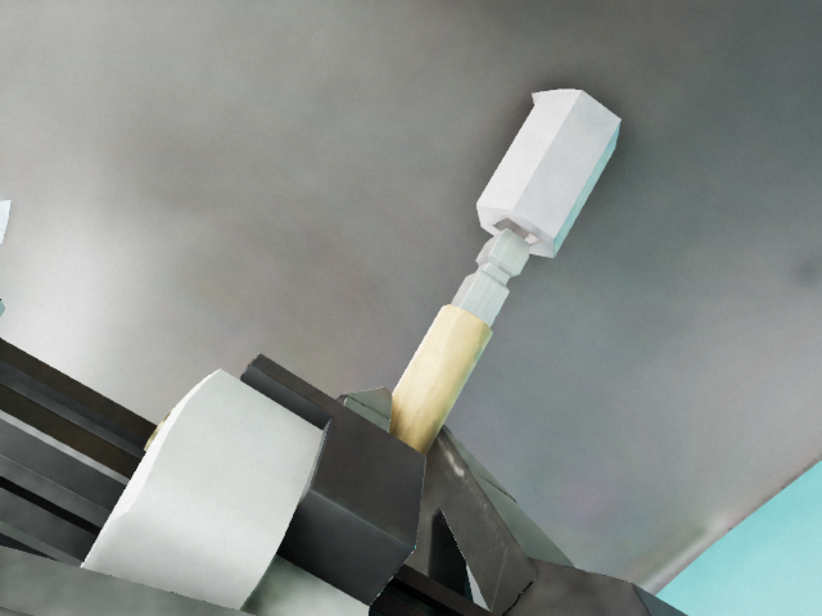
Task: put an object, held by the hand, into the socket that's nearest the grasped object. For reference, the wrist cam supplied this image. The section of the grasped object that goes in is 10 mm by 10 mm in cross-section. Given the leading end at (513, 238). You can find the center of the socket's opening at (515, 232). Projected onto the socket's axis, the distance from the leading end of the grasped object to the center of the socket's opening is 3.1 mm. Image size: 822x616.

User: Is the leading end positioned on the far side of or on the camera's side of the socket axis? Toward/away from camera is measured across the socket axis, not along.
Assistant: camera's side

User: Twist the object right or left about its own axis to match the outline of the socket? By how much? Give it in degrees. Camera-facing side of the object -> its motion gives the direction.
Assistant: 0.0 deg

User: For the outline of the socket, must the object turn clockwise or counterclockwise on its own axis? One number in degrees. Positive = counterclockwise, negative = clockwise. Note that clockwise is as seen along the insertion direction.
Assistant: 0.0

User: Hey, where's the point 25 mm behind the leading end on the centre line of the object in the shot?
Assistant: (469, 315)

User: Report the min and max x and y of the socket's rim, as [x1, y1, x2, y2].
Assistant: [491, 217, 539, 246]

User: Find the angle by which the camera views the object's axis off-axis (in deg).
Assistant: 66.8 deg

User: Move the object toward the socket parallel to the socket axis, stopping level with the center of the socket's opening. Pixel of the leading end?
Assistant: (518, 229)
